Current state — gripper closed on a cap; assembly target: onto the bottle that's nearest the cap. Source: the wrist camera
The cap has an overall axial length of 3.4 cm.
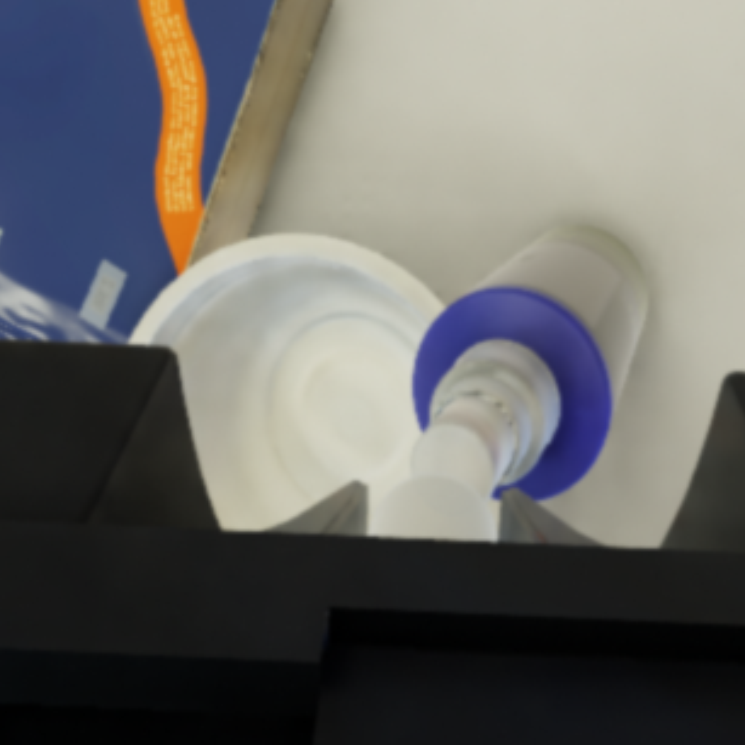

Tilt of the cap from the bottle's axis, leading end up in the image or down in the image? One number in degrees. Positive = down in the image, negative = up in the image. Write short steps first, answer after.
Leading end at (432, 545)
10 mm back along its center line: (431, 567)
If it were straight, that would be at (414, 574)
The difference has a component of 7.9 px up in the image
At about 6.81 px/mm, that's 7.9 / 6.81 = 1.2 mm
Its back end leans asin(1.2 / 10) = 7° that way, so its leading end points down in the image
Answer: 7
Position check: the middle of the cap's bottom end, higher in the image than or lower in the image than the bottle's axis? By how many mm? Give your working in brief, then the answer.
Leading end at (432, 545), bottle at (450, 471)
Gap along the axis ≈ 22.6 mm
Pushed straight on, it lands at (466, 492)
Its miss has a component of 19.0 px down in the image
Scale that way ≈ 5.5 px/mm
Offset = 19.0 / 5.5 = 3.5 mm
Answer: 3.5 mm lower
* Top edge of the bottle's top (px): (450, 423)
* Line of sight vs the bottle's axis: 25°
